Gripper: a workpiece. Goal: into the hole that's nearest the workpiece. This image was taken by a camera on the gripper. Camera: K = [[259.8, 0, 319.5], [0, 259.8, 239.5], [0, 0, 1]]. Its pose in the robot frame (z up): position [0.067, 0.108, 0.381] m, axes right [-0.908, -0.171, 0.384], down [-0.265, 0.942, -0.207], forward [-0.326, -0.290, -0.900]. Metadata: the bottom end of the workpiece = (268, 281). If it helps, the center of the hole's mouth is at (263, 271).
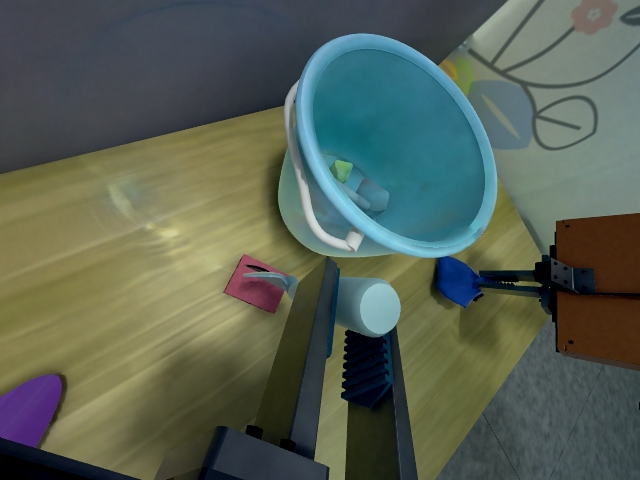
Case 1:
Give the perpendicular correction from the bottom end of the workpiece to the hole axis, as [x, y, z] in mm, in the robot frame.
[4.2, -13.2, 0.0]

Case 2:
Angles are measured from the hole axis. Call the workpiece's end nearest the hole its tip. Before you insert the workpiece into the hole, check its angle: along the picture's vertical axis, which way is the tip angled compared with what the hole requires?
Up

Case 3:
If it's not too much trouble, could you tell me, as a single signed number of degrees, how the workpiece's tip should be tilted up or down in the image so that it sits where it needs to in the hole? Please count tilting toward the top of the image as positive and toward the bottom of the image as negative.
-5°

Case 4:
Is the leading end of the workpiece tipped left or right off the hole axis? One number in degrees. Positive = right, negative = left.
-1

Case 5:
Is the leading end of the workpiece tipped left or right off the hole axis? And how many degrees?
1 degree left

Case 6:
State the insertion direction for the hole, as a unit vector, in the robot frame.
[0.00, 0.00, -1.00]

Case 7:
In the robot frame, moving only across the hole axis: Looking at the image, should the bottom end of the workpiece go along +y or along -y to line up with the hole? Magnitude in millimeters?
13.2 mm -y

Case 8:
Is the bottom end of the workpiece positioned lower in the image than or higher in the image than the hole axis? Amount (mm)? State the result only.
13.8 mm lower

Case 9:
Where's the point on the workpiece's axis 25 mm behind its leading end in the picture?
(274, 282)

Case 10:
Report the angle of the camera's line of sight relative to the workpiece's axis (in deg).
12

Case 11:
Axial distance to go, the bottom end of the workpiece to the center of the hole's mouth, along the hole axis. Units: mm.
Can't tell exactly from nearly end-on: about 1 to 34 mm. A look from the side would settle it.

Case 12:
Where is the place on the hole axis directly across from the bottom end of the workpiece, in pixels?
(267, 268)
